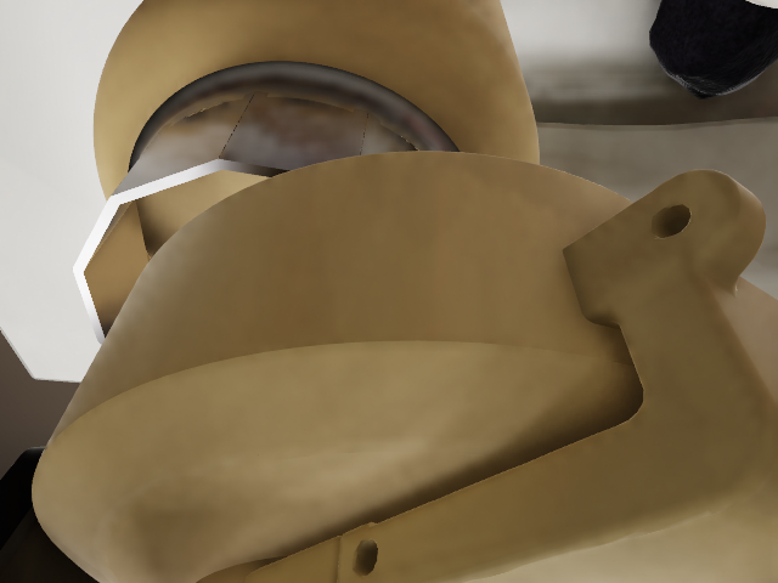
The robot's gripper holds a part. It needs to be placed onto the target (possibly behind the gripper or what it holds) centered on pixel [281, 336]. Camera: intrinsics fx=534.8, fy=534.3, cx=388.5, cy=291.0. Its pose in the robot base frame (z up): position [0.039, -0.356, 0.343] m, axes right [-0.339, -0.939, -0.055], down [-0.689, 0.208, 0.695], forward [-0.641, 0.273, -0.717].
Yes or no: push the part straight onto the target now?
No. Move the part 19.8 mm left and 11.7 mm away from the camera. Then guide it straight on.
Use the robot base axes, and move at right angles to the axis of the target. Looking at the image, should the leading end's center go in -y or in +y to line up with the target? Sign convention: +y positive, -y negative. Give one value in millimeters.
+23.0
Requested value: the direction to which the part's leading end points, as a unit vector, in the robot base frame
[0.01, 0.01, -1.00]
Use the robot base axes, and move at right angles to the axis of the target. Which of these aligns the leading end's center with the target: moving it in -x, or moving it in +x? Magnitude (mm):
-x, 0.8 mm
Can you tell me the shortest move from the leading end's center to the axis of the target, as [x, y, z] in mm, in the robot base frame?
[-0.8, 23.0, 0.0]
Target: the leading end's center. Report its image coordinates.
[416, 401]
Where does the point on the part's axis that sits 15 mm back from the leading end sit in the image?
[415, 524]
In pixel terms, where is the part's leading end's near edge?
[500, 152]
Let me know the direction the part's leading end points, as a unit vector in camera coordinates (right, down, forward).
[0.04, -0.70, 0.72]
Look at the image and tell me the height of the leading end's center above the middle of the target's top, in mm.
17.0 mm
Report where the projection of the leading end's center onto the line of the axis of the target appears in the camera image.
[257, 430]
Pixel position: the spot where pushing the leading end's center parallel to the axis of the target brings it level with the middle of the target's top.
[418, 304]
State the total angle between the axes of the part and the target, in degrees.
0.9°
